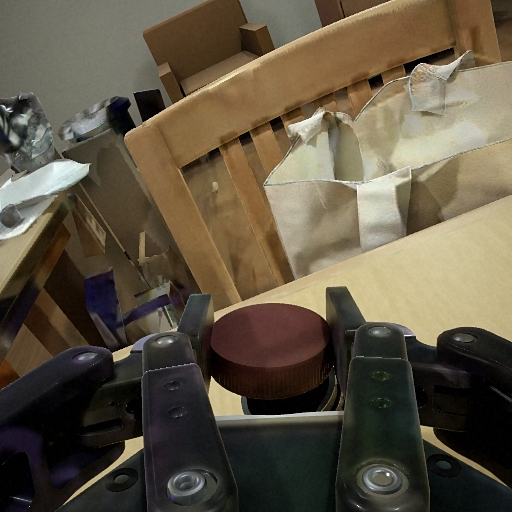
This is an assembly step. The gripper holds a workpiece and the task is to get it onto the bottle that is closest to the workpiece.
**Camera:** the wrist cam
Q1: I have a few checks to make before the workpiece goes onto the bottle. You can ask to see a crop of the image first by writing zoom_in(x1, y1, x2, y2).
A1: zoom_in(170, 270, 390, 490)
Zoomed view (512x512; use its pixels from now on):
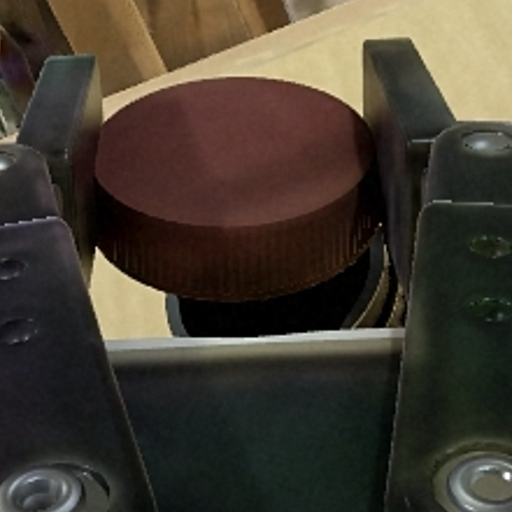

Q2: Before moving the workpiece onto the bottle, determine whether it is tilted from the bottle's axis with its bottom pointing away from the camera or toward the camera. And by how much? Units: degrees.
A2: toward, 5 deg

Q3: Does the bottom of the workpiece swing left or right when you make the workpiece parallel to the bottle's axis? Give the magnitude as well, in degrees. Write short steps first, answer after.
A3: Bottom at (234, 206)
10 mm back along its center line: (231, 146)
If it were straight, that would be at (208, 158)
The difference has a component of 26.2 px right
At about 7.19 px/mm, that's 26.2 / 7.19 = 3.6 mm
Its upper end leans asin(3.6 / 10) = 21° that way, so its bottom points left
=> right, 21 deg

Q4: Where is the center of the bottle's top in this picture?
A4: (271, 270)

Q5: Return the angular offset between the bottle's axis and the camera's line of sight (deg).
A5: 45 deg

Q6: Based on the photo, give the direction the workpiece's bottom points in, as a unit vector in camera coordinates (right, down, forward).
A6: [0.05, 0.93, 0.37]

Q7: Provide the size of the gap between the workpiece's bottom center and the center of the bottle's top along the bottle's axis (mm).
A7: 14.5 mm

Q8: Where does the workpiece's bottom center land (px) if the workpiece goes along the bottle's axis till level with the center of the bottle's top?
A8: (269, 271)
